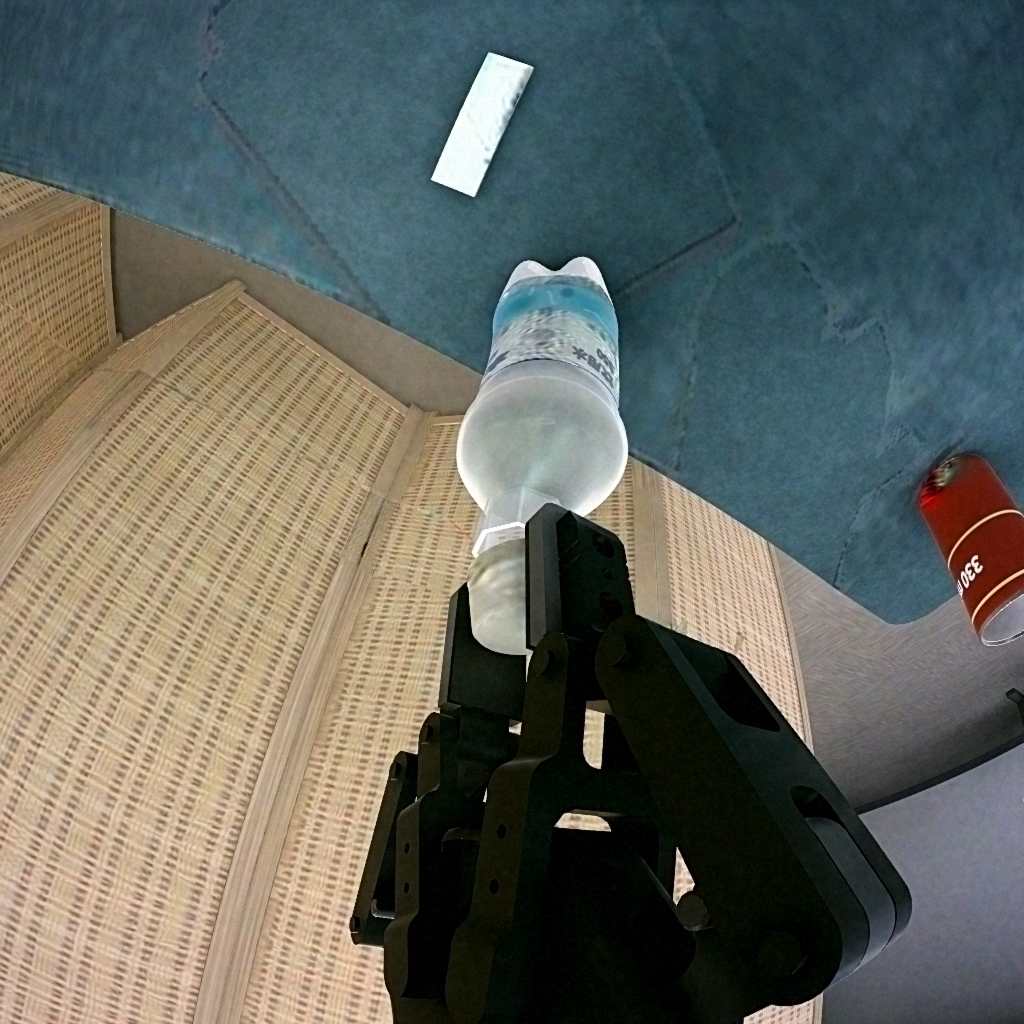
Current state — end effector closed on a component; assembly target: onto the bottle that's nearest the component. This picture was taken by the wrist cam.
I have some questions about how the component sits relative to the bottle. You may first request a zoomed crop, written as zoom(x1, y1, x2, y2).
zoom(460, 470, 640, 650)
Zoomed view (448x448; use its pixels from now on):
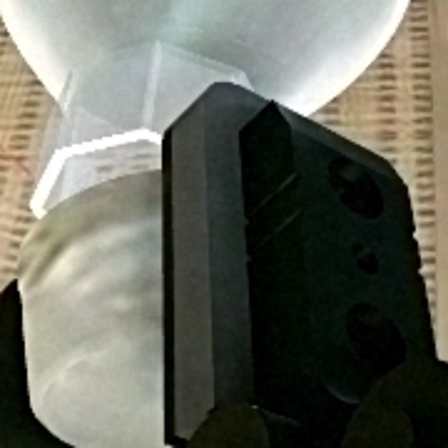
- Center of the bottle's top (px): (148, 213)
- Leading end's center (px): (166, 257)
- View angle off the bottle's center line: 50°
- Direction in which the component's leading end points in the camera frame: [-0.10, -0.76, 0.64]
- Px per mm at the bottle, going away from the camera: 5.9
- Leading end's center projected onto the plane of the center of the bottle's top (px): (170, 221)

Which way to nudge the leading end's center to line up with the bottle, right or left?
Left

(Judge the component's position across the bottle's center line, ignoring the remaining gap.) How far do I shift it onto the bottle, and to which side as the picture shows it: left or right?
2.5 mm to the left

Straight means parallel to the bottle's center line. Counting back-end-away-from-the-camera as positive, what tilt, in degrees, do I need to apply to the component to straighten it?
-4 degrees

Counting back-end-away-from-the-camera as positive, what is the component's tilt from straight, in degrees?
4 degrees

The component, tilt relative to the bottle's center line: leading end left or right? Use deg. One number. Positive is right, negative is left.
-13

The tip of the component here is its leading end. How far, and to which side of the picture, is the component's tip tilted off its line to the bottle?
13° to the left
